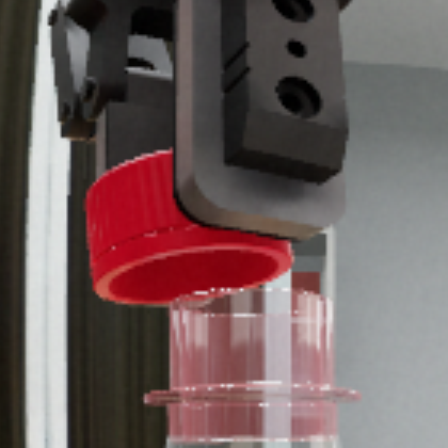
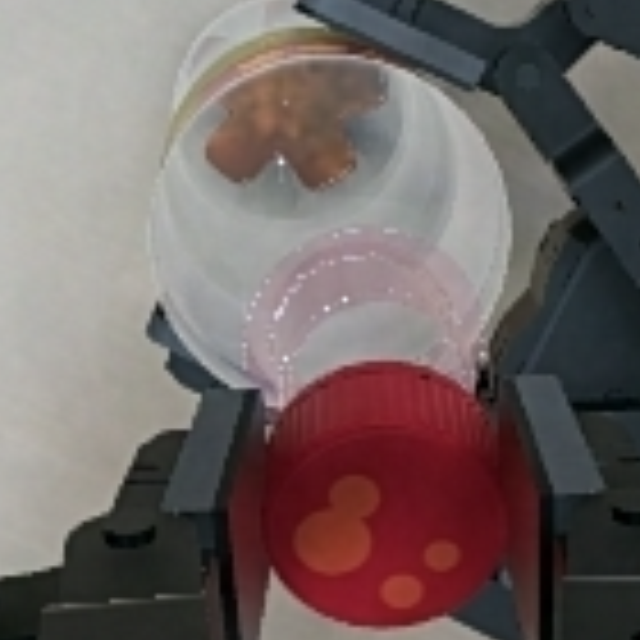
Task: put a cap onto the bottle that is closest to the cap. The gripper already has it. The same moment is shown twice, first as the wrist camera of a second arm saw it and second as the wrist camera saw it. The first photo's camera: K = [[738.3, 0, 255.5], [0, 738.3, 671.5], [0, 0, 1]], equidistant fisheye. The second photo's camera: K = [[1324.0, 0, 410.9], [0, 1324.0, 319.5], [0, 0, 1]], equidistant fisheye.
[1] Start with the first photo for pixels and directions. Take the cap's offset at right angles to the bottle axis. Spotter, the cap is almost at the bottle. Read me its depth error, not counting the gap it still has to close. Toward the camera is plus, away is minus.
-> +3.9 mm
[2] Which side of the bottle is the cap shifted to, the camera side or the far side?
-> The camera side, 3.9 mm.
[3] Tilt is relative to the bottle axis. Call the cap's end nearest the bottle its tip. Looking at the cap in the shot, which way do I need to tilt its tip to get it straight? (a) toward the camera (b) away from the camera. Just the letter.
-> b
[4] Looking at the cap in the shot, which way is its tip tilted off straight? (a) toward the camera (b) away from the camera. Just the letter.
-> a
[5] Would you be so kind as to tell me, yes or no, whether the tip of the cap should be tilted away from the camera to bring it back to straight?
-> Yes
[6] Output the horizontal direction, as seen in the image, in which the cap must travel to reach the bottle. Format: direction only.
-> right
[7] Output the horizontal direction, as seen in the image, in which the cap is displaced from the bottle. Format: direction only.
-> left
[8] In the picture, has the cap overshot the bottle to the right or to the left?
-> It has overshot to the left.
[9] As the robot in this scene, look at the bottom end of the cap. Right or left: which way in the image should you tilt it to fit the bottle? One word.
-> left
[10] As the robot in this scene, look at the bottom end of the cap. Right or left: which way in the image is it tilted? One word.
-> right
